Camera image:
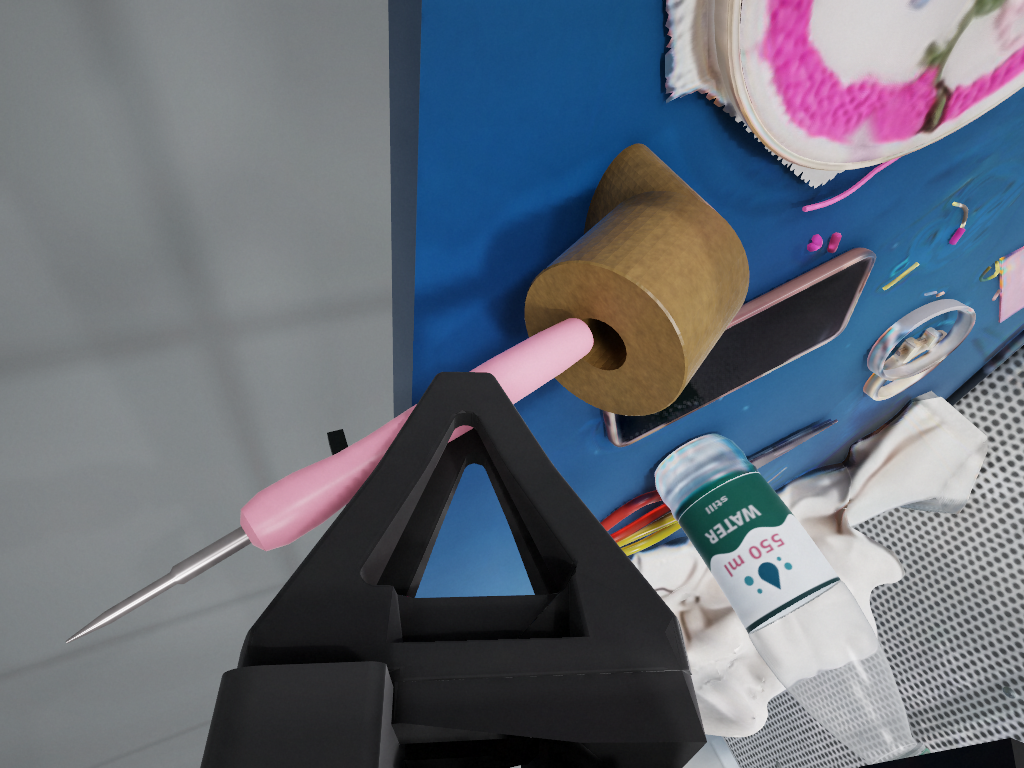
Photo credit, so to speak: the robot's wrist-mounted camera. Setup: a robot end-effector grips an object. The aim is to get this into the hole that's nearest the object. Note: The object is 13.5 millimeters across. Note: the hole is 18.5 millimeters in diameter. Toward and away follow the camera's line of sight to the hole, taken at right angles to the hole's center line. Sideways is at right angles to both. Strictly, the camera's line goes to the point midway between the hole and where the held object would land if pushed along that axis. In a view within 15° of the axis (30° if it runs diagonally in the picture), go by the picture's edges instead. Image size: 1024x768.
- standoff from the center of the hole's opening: 3 mm

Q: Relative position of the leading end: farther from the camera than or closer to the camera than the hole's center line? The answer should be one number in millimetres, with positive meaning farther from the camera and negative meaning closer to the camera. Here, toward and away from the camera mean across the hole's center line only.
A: -2

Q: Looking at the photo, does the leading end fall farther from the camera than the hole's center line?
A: no
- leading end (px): (580, 334)

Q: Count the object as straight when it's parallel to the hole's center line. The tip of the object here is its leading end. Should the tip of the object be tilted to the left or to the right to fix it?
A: The tip should be tilted to the left.
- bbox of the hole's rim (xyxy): [571, 318, 626, 370]
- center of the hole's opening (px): (598, 345)

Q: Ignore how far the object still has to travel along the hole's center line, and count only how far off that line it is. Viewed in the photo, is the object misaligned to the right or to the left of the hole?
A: Left

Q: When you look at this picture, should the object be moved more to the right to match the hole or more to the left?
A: right
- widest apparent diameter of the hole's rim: 63 px
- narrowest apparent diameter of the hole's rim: 42 px
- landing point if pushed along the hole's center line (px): (586, 328)
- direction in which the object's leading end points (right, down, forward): [0.76, -0.46, 0.46]
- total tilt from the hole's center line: 13°
